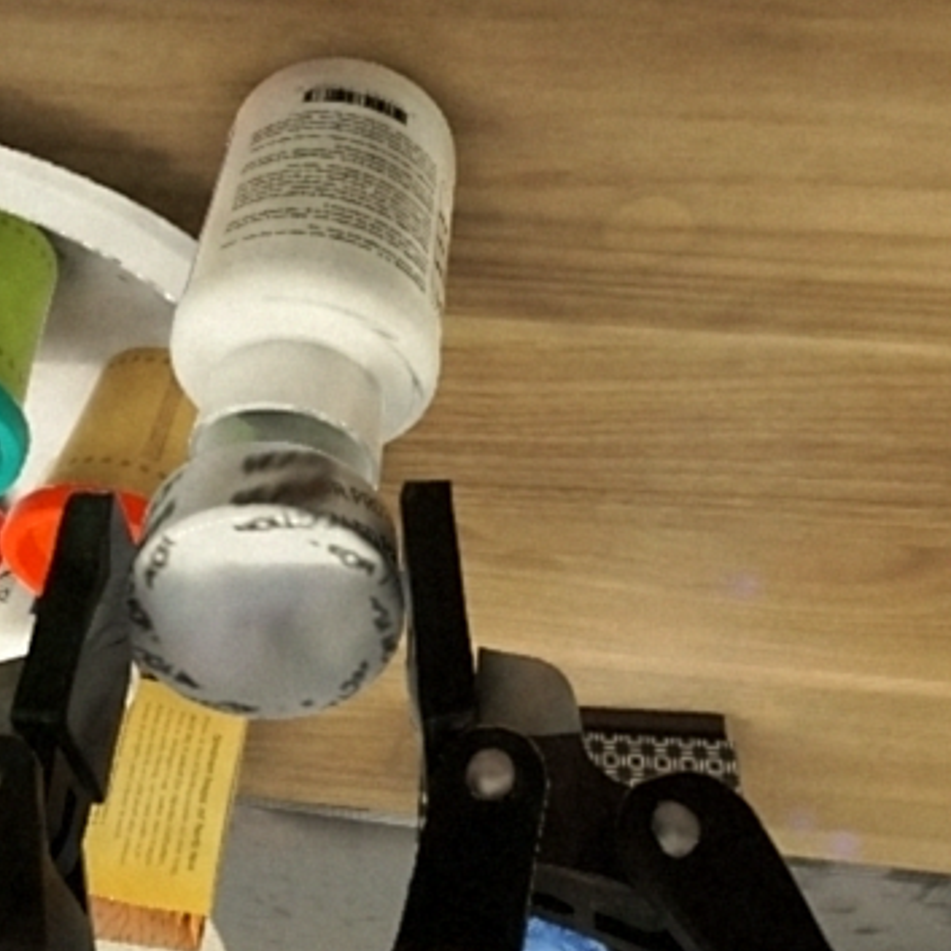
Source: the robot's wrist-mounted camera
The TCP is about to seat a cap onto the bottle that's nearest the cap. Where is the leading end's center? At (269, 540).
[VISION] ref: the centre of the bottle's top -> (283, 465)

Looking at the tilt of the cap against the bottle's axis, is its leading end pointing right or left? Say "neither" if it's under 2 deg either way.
Left

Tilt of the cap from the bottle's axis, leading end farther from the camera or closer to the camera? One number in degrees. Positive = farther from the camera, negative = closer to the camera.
19

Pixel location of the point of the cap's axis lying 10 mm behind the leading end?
(265, 585)

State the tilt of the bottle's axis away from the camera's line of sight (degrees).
55

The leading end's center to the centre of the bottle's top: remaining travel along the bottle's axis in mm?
13.4 mm

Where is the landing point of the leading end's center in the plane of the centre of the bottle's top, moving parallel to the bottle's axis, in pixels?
(283, 468)

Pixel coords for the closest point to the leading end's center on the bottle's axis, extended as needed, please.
(269, 537)

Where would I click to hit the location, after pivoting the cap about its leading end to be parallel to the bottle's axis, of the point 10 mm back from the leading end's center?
(258, 599)
